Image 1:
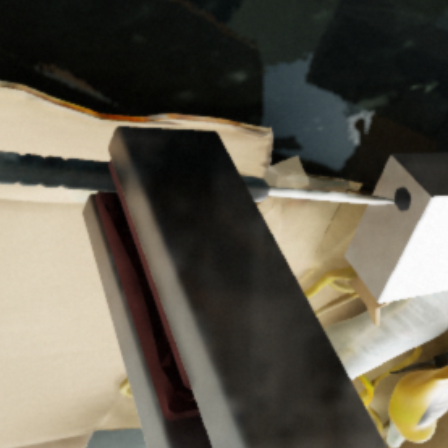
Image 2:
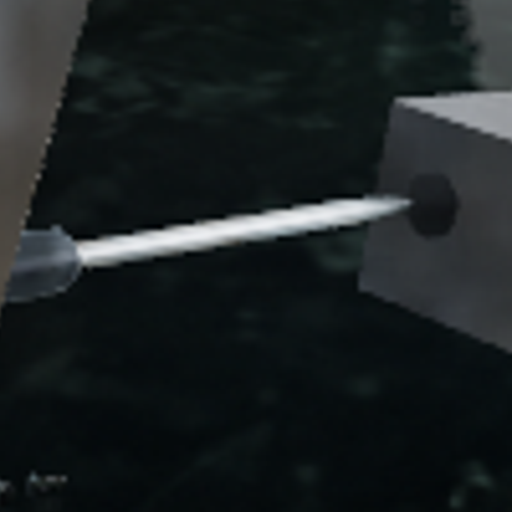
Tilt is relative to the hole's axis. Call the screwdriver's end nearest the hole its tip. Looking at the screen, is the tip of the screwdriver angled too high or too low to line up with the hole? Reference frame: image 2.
Too high

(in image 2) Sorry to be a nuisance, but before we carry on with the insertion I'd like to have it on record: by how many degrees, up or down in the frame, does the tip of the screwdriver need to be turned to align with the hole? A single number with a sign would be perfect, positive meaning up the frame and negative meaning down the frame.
-2°

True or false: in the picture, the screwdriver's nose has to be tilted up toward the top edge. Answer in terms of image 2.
False

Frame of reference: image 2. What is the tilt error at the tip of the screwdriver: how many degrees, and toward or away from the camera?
7° toward the camera

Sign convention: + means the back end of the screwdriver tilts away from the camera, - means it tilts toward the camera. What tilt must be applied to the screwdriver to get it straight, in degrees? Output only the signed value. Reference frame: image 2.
-7
